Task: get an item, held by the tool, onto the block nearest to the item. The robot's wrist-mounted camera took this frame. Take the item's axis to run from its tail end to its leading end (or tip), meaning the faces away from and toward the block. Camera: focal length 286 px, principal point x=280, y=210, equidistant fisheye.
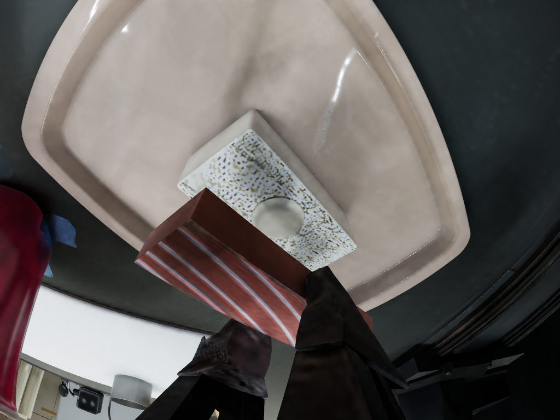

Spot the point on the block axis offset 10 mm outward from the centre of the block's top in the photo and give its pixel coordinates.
x=277, y=240
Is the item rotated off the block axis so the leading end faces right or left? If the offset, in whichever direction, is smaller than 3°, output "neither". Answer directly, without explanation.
right
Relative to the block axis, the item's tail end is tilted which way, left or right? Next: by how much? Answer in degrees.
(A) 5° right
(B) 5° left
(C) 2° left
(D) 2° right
B
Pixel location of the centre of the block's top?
x=276, y=222
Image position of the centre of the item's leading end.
x=279, y=285
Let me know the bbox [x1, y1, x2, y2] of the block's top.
[175, 125, 358, 284]
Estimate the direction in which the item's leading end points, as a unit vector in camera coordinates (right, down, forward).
[0.04, -0.68, 0.73]
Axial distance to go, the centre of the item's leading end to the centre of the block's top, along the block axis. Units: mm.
32.2 mm
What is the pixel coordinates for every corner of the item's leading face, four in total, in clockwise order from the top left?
x=149, y=232, x=205, y=185, x=372, y=316, x=318, y=334
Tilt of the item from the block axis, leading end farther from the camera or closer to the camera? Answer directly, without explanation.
closer
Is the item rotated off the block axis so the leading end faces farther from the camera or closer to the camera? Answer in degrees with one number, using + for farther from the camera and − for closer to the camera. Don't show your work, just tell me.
-5
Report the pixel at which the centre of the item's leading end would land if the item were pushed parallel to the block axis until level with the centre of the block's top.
x=276, y=217
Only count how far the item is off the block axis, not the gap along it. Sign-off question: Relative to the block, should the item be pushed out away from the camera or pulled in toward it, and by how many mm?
Out away from the camera, 2.4 mm
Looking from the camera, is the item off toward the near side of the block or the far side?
Near side
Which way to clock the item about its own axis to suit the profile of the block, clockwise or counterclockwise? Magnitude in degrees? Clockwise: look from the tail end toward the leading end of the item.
3° clockwise
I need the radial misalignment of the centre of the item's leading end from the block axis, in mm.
2.4
